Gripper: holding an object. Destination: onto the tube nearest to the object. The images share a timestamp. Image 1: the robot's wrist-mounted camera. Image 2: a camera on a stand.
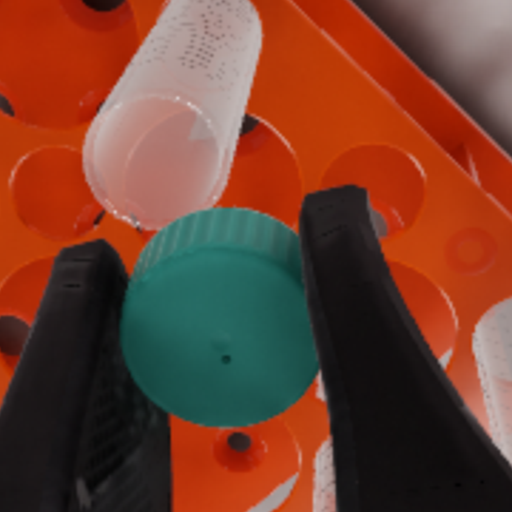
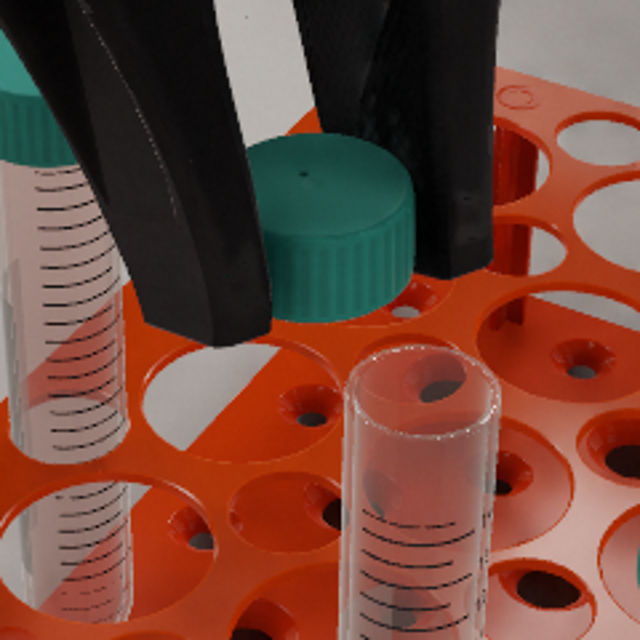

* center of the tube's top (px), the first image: (155, 160)
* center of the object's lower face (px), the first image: (227, 298)
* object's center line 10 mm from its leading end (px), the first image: (221, 339)
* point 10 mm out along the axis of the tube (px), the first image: (142, 189)
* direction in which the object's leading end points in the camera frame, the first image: [0.16, -0.44, 0.88]
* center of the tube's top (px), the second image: (423, 392)
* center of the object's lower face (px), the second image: (314, 265)
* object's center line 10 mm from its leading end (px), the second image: (313, 187)
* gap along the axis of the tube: 9.4 mm
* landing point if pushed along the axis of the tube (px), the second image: (312, 334)
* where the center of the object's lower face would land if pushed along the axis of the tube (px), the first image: (234, 266)
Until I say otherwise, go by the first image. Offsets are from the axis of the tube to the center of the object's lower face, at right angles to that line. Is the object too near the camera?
No
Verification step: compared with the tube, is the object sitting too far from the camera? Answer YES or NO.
YES
